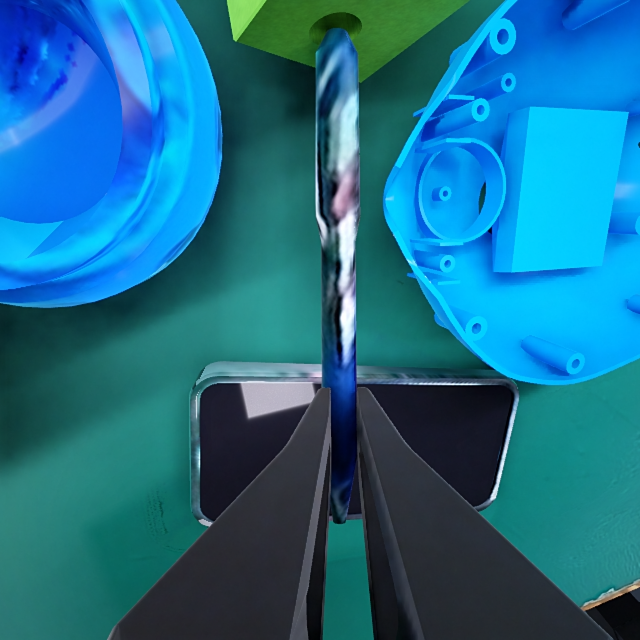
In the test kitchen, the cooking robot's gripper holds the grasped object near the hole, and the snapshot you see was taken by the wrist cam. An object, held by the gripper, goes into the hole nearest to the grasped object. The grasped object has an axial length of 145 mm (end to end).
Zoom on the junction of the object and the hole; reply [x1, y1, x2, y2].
[200, 0, 480, 280]
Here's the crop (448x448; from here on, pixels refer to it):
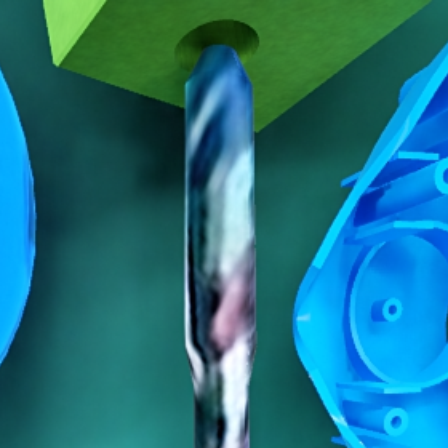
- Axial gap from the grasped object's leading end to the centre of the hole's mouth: 1.9 mm
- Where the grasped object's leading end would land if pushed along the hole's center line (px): [217, 41]
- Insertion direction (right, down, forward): [-0.16, -0.99, -0.06]

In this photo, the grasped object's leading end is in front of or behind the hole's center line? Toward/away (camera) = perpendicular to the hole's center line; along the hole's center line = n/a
In front
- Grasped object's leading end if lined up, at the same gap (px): [218, 60]
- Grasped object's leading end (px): [219, 53]
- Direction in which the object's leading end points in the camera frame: [-0.01, -1.00, -0.08]

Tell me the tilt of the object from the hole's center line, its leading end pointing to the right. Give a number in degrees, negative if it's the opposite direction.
9

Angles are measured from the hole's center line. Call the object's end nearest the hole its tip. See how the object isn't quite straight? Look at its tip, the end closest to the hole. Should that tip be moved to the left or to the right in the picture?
Left
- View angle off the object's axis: 58°
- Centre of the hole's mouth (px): [216, 49]
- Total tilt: 9°
